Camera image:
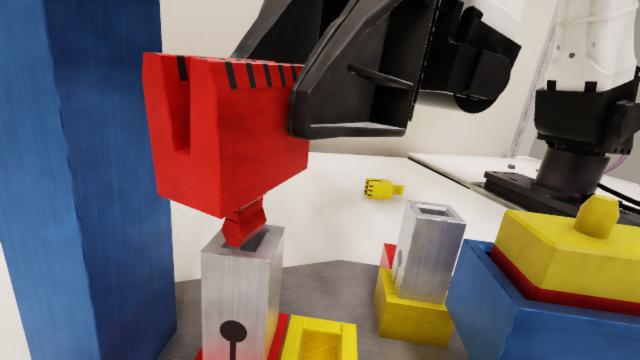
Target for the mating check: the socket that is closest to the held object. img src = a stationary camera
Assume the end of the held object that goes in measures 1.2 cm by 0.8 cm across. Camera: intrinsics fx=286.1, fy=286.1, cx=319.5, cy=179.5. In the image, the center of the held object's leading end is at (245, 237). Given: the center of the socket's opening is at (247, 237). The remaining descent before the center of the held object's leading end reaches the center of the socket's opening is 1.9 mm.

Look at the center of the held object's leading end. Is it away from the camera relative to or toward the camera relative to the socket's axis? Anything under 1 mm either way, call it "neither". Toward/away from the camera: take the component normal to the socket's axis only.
toward
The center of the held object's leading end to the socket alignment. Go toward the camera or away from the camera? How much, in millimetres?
away, 3.0 mm
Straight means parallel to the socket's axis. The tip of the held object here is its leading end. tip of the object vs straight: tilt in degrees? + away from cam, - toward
+5°
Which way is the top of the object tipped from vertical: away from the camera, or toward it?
toward
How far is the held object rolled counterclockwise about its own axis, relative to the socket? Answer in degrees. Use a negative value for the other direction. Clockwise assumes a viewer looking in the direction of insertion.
-20
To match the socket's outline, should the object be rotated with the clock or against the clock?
against
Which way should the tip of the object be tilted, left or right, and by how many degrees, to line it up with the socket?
Left, 2 degrees
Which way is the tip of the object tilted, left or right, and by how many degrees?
Right, 2 degrees
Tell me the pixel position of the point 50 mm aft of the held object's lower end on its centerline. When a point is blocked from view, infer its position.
(243, 66)
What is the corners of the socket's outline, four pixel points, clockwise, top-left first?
(239, 225), (268, 229), (256, 251), (222, 246)
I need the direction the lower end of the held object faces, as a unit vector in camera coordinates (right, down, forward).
[-0.09, 0.92, 0.39]
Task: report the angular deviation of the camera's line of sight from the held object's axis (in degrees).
56°
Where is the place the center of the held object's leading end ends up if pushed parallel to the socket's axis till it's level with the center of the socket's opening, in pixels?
(244, 242)
